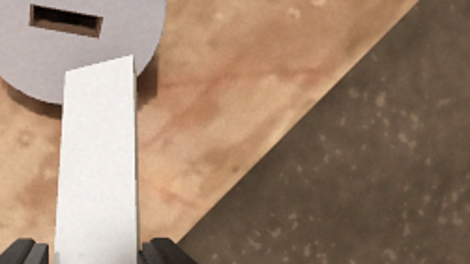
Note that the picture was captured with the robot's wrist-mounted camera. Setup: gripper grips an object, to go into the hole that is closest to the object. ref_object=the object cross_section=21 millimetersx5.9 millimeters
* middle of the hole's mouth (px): [65, 21]
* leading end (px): [100, 71]
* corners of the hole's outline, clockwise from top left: [33, 5], [99, 17], [95, 36], [32, 25]
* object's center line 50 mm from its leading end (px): [98, 202]
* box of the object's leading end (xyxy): [65, 54, 136, 87]
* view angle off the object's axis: 38°
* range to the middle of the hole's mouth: 19.4 cm
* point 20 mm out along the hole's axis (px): [62, 61]
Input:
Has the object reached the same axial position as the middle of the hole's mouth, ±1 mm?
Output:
no
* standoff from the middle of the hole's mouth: 26.8 mm
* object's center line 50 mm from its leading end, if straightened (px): [96, 200]
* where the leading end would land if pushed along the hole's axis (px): [102, 16]
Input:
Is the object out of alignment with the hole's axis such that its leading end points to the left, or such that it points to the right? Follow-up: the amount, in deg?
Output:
left, 1°
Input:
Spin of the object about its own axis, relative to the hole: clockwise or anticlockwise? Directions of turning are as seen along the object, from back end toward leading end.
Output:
anticlockwise
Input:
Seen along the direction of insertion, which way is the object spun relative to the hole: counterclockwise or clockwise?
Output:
It's spun counterclockwise.
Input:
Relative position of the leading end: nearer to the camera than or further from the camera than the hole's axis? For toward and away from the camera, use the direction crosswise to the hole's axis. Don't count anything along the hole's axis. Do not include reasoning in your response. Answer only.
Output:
nearer
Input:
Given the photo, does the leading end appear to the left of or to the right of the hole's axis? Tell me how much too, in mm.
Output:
right, 12.2 mm
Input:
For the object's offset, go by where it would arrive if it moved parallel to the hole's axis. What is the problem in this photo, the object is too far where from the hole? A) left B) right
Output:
B
